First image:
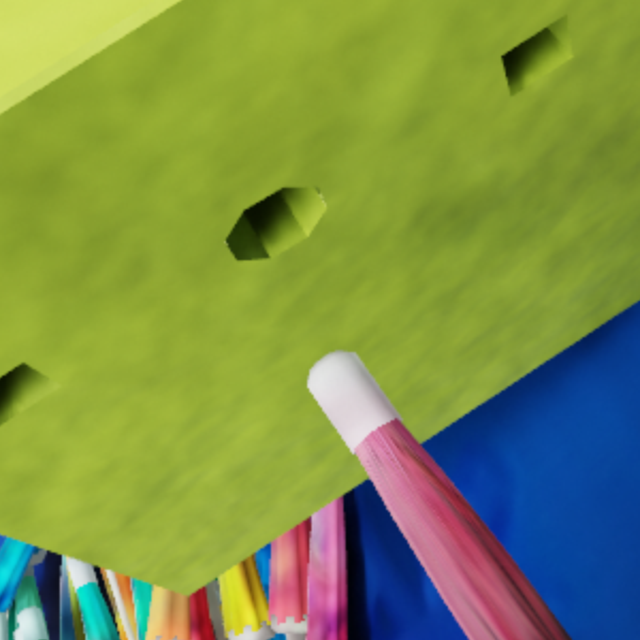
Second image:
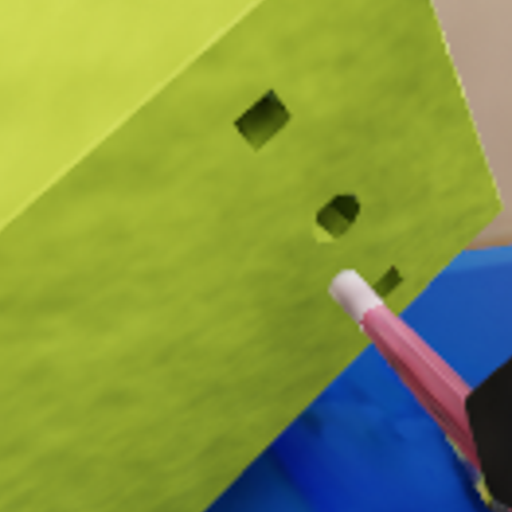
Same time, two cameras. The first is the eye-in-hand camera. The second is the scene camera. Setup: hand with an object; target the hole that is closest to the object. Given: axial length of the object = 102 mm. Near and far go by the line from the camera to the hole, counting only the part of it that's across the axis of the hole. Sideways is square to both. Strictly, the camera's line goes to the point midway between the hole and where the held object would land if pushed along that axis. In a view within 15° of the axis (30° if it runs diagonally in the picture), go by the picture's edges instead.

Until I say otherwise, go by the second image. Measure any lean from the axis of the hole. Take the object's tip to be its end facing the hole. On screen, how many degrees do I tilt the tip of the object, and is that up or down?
5°, down

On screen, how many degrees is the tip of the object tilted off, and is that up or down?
5°, up

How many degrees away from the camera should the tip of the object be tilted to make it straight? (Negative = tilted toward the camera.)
3°

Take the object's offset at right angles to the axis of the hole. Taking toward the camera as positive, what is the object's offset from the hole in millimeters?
3.6 mm

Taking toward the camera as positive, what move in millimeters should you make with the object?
-3.6 mm

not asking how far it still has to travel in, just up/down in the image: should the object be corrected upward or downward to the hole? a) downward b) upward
b

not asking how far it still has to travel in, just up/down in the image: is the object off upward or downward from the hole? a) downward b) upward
a
